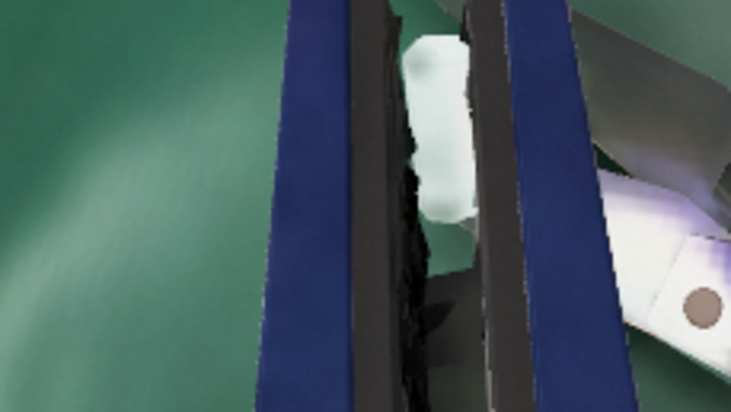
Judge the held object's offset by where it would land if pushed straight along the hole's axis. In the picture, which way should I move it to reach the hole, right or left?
left
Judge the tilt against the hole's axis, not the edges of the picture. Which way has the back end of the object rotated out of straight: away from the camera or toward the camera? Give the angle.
Away from the camera, 12.6°
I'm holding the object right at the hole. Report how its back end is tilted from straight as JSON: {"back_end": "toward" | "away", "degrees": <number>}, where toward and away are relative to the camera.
{"back_end": "away", "degrees": 12.6}
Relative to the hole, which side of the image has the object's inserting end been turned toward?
Left
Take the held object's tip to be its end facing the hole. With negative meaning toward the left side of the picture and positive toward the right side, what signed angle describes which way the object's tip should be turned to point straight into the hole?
+7.4°
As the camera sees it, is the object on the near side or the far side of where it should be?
the far side
